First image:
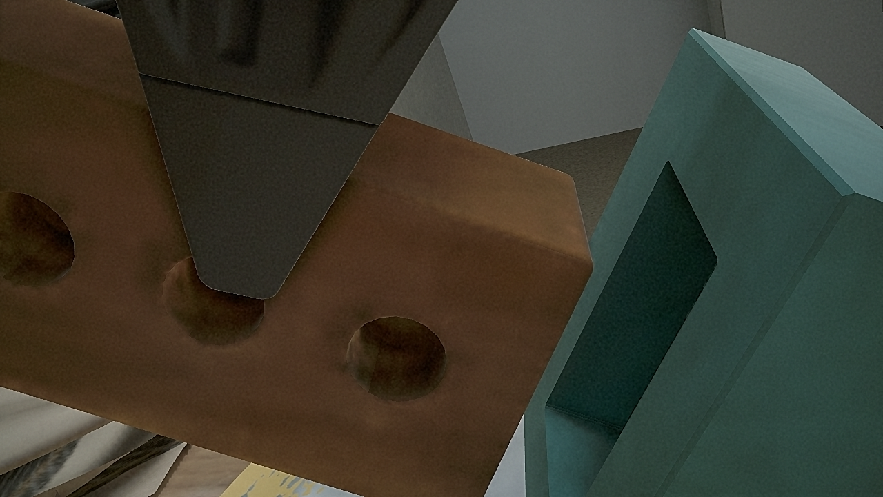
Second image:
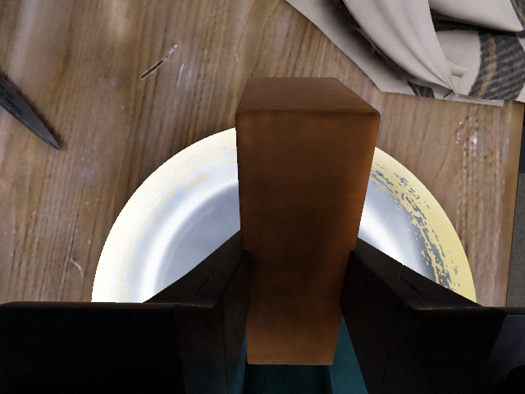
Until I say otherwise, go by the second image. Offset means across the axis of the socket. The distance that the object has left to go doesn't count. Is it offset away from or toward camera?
Away
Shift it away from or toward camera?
Toward
